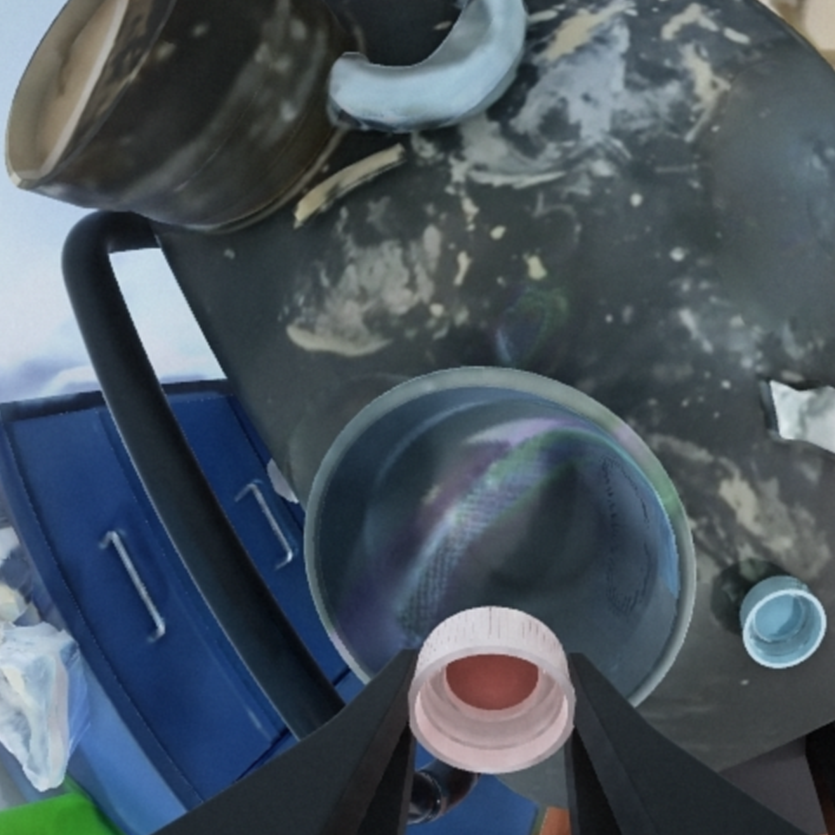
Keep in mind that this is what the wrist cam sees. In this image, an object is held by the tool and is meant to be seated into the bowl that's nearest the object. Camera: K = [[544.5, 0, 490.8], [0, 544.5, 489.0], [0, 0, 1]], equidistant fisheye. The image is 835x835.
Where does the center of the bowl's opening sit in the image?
(478, 584)
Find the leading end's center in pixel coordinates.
(492, 666)
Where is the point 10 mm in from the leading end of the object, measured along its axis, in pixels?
(491, 695)
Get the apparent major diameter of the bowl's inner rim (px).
382
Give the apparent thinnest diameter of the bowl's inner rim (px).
341
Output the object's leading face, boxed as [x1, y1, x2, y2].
[421, 604, 564, 720]
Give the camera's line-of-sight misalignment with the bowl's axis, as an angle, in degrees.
28
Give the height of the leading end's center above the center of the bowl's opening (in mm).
31
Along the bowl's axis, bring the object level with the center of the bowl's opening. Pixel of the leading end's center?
(525, 606)
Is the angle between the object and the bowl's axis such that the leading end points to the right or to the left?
Left
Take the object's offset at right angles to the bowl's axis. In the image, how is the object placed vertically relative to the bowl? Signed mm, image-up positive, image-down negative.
-5 mm
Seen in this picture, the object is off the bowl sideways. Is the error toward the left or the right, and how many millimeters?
Toward the right, 13 mm
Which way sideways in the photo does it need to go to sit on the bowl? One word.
left
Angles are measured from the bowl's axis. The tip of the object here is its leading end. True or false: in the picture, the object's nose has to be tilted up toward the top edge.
False
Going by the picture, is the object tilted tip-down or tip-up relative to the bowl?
tip-up
